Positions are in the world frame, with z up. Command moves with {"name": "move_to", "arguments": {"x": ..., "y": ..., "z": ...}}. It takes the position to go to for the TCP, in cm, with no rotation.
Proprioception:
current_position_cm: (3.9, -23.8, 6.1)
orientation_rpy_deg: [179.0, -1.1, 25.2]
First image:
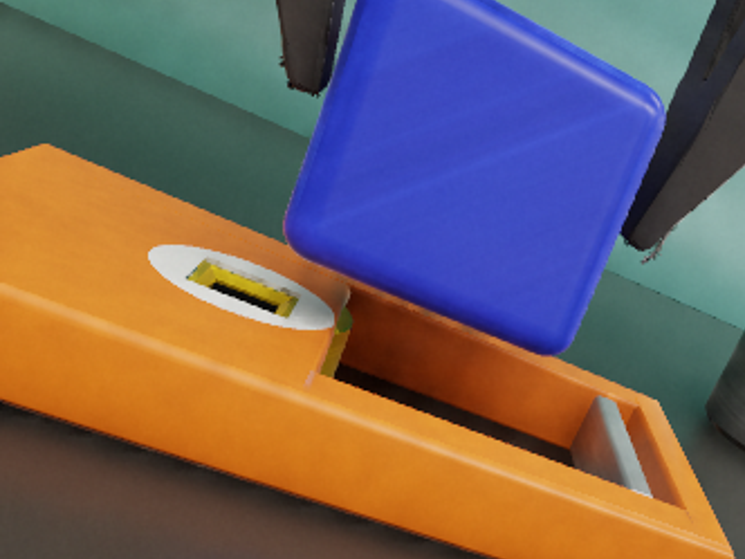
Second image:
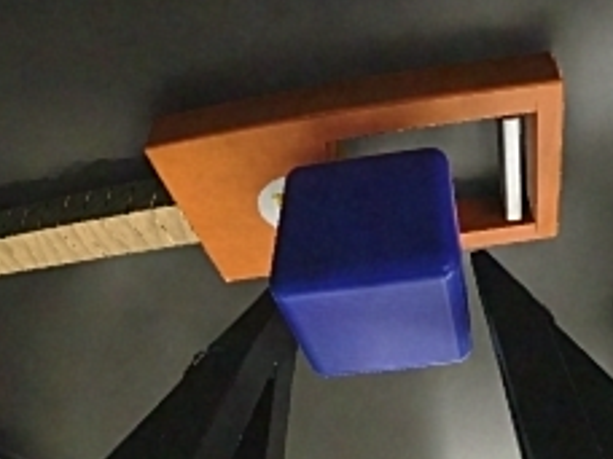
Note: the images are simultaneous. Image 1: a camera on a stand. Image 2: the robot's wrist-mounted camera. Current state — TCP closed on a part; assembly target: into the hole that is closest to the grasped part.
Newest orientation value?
[179.0, -1.1, 25.2]
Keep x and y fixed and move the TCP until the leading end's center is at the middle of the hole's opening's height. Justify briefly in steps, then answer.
Now at (3.9, -23.8, 6.1)
Move by (0.0, 0.0, -0.9)
x: 3.9 + 0.0 = 3.9
y: -23.8 + 0.0 = -23.8
z: 6.1 - 0.9 = 5.2
So: {"name": "move_to", "arguments": {"x": 3.9, "y": -23.8, "z": 5.2}}
